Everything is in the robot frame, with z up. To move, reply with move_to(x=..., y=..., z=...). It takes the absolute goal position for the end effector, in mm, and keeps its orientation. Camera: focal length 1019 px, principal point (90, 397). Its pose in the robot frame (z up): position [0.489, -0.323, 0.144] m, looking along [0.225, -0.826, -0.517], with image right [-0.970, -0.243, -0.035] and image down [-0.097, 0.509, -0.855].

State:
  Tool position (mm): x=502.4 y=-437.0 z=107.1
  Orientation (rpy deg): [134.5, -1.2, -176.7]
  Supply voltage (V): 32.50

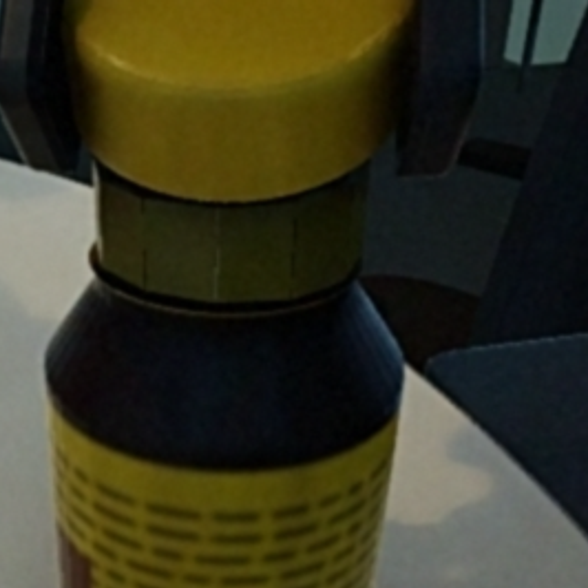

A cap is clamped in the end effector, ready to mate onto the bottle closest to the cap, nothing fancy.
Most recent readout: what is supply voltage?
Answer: 32.50 V
